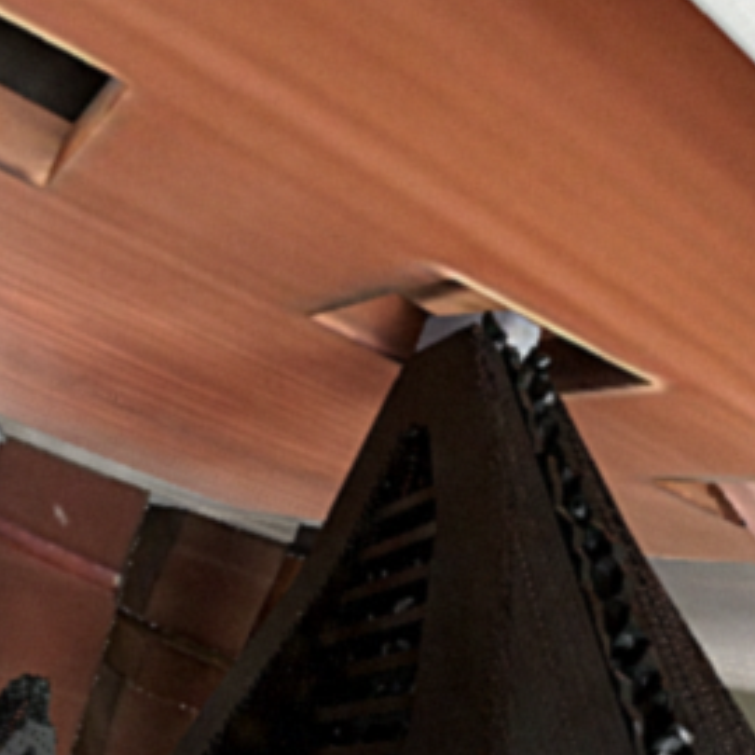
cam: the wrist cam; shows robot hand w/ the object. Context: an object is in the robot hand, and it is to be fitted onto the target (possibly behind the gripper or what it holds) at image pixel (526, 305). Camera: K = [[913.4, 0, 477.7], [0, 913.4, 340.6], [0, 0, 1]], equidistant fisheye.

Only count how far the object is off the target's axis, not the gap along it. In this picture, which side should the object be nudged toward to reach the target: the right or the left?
It should be nudged toward the right.
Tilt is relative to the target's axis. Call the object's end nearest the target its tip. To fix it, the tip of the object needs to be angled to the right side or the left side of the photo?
It needs to be angled to the left side.
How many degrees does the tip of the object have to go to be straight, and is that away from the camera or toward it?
4°, away from the camera
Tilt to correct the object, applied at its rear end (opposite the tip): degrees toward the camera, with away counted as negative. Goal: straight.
4°
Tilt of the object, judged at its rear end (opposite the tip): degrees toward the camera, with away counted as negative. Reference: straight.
-4°
